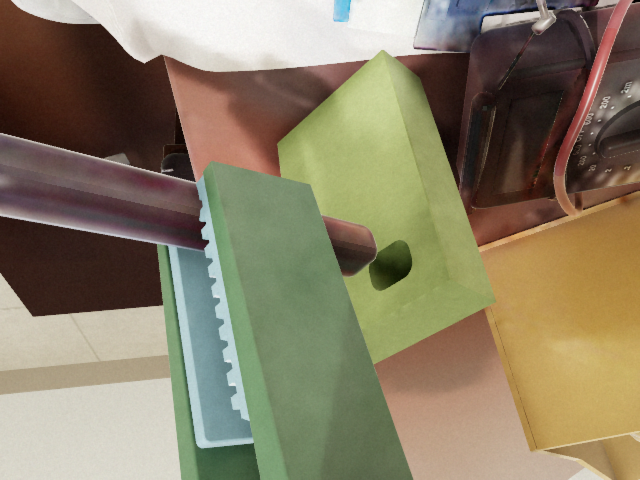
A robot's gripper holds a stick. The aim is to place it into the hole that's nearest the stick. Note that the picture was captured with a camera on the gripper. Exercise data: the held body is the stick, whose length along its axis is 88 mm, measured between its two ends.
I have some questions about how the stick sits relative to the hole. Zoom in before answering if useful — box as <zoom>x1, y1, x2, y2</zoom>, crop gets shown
<zoom>340, 220, 460, 340</zoom>
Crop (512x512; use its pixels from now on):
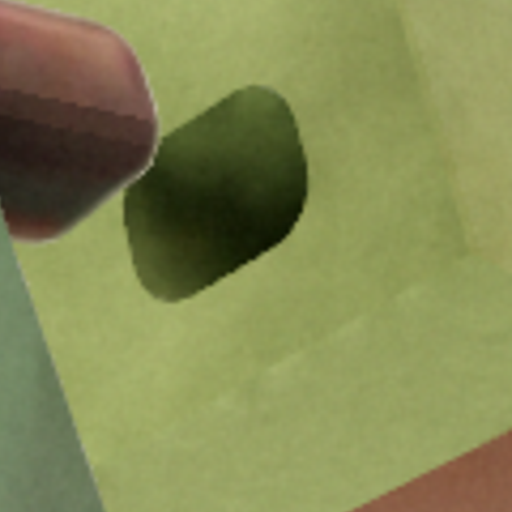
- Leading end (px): (104, 143)
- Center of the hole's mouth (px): (212, 193)
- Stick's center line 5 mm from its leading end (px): (38, 129)
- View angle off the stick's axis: 49°
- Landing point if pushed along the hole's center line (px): (234, 203)
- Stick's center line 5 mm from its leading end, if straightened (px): (44, 115)

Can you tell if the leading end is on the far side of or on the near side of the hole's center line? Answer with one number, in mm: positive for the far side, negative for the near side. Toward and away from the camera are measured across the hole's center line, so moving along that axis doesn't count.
-2.1

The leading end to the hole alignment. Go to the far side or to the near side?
Far side

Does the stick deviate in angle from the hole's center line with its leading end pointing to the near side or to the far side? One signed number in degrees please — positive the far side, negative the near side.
-1

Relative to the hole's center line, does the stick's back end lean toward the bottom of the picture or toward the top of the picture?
Down

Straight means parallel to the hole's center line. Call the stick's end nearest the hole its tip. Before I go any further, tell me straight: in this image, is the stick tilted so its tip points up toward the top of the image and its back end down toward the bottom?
Yes
